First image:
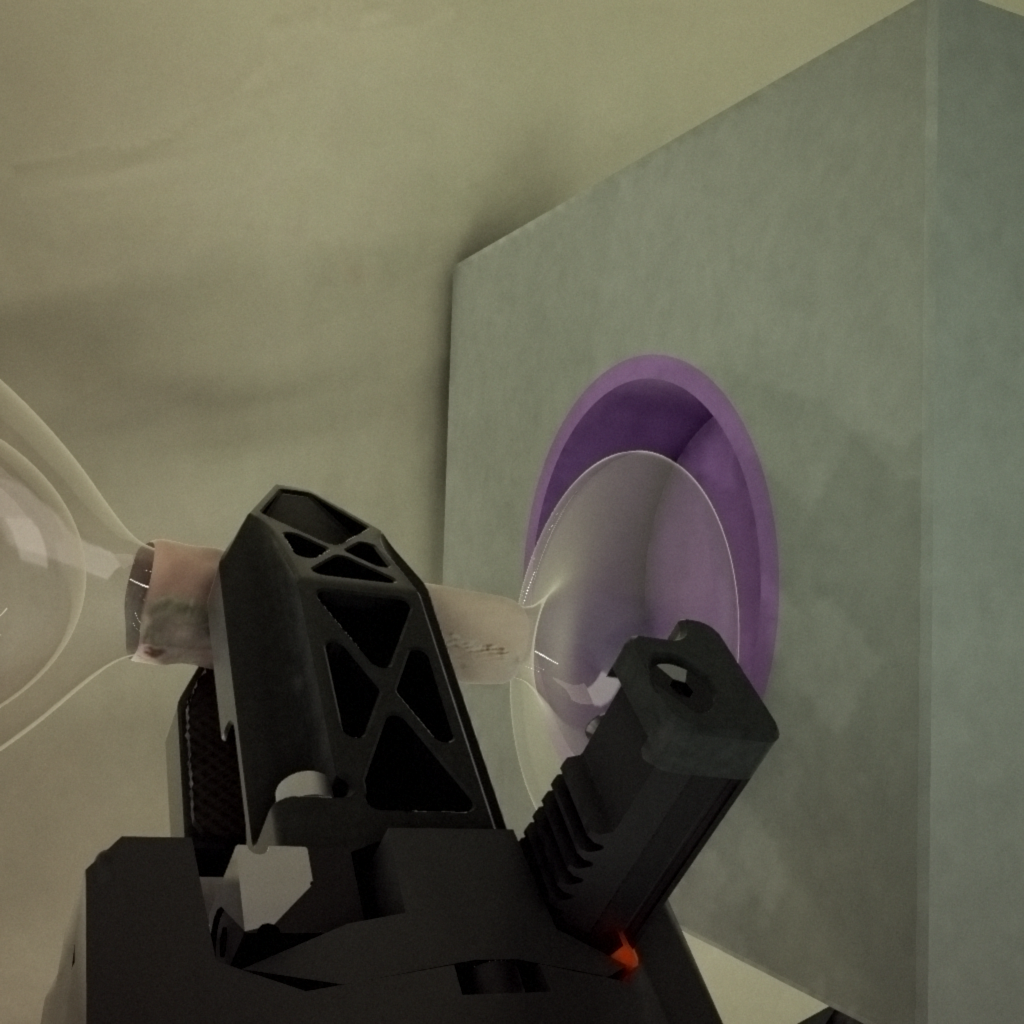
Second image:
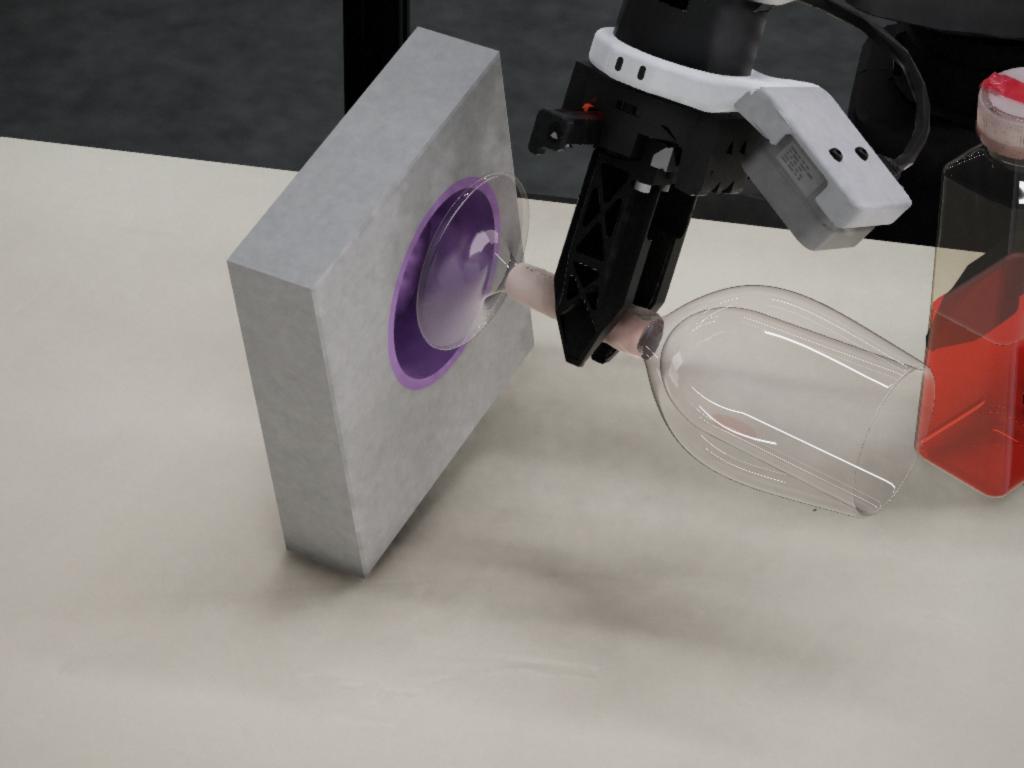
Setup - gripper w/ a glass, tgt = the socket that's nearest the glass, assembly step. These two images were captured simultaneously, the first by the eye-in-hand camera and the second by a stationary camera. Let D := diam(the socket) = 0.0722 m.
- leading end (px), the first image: [613, 652]
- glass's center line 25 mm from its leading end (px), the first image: [479, 638]
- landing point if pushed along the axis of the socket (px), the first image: [637, 652]
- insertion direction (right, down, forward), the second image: [-0.87, -0.30, 0.39]
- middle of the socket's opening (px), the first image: [627, 586]
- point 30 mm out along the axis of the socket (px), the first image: [470, 581]
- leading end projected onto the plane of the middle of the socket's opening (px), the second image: [459, 256]
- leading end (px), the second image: [471, 260]
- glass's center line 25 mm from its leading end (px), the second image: [528, 284]
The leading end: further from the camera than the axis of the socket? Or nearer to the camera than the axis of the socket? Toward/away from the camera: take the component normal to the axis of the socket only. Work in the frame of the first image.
nearer
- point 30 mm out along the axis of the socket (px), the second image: [517, 308]
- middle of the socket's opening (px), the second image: [445, 283]
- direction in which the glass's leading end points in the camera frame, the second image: [-0.82, -0.37, 0.44]
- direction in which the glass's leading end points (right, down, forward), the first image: [0.89, 0.15, 0.43]
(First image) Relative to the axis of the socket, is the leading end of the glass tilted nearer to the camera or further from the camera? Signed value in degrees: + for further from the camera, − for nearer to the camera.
0
